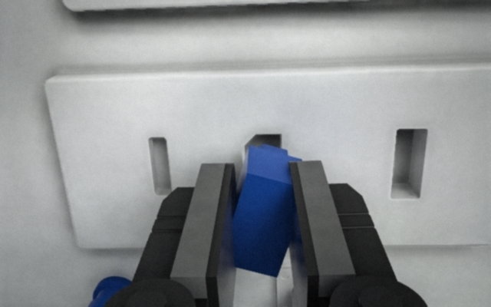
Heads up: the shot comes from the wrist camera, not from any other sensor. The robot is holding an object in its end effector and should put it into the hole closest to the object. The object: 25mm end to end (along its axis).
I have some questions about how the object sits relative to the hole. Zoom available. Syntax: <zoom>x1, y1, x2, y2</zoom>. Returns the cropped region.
<zoom>180, 80, 350, 250</zoom>
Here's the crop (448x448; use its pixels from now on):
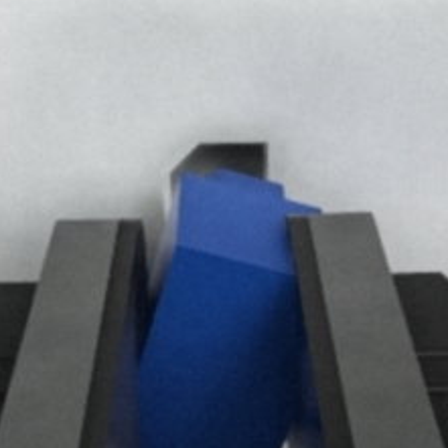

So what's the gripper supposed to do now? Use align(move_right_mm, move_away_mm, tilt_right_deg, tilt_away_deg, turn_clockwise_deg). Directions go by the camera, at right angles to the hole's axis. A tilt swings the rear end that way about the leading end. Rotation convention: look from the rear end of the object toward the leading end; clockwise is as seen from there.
align(-0.1, 0.2, -1, 1, 0)

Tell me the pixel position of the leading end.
[216, 252]

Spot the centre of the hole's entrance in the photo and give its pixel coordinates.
[216, 233]

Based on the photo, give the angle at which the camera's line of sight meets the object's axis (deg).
24

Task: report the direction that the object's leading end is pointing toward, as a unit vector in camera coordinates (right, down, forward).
[0.03, -0.36, 0.93]

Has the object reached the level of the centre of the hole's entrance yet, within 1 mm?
no

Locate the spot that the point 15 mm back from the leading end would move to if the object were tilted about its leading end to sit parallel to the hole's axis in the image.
[214, 326]

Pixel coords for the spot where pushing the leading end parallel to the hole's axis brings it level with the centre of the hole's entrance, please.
[217, 231]

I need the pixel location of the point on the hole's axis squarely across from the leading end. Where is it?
[215, 253]

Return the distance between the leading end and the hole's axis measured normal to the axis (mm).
0.2

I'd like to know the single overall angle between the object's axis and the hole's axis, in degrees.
1
